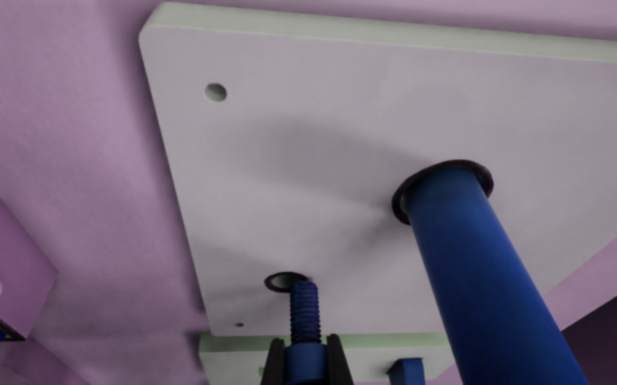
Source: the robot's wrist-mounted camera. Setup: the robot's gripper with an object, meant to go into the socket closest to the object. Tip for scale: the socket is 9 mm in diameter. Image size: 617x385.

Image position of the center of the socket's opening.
[286, 282]
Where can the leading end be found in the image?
[303, 287]
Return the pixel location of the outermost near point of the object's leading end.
[303, 280]
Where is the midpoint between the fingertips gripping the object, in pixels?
[309, 348]
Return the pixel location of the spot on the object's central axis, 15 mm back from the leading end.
[306, 341]
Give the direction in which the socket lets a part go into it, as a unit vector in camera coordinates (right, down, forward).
[-0.06, -0.73, 0.68]
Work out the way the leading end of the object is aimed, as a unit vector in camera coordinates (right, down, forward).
[-0.05, -0.77, 0.64]
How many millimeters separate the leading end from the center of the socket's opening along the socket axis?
1.8 mm
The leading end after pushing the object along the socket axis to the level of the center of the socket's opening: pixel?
[303, 281]
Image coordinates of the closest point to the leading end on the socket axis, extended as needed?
[286, 288]
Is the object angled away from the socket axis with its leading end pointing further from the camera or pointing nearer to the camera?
Nearer
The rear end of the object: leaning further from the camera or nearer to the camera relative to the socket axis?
Further
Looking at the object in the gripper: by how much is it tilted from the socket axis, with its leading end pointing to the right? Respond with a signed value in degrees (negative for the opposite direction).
0
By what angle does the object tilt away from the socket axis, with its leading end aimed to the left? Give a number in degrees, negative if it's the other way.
0
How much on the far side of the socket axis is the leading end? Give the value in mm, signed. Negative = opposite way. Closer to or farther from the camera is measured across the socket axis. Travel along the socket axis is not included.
-0.5
